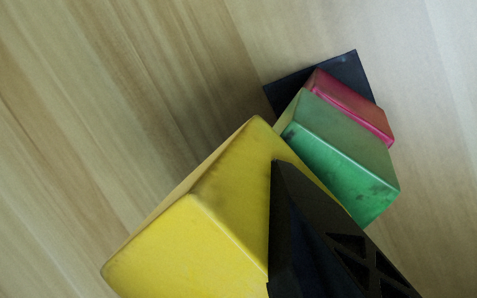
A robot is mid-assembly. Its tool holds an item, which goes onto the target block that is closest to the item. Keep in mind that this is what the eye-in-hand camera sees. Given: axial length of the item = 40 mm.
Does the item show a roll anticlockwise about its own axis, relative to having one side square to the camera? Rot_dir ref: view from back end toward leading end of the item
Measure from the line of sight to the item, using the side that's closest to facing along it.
no
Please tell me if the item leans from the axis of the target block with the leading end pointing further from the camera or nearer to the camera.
nearer
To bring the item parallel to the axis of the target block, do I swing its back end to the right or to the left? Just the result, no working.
right
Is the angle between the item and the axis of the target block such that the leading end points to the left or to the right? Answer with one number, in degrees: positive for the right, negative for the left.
6
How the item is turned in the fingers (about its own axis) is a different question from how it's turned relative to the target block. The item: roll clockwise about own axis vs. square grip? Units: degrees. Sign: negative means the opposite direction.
2
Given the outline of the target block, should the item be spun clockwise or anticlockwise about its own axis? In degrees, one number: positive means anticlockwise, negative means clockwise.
13
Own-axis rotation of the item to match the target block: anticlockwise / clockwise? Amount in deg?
13° anticlockwise
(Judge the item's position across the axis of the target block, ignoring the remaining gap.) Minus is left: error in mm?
-14.4 mm
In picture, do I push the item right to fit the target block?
Yes
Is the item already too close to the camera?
Yes
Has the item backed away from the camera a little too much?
No
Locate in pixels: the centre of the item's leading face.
[260, 198]
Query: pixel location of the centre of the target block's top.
[308, 201]
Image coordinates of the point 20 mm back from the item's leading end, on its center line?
[236, 242]
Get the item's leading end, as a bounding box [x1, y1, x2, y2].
[178, 110, 356, 267]
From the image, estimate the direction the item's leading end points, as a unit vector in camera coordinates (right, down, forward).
[0.35, -0.42, 0.84]
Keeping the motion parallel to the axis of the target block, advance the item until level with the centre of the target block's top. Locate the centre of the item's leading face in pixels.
[266, 181]
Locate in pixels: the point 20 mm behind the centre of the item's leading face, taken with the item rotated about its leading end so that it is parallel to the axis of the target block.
[244, 241]
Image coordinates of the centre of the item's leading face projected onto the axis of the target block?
[306, 219]
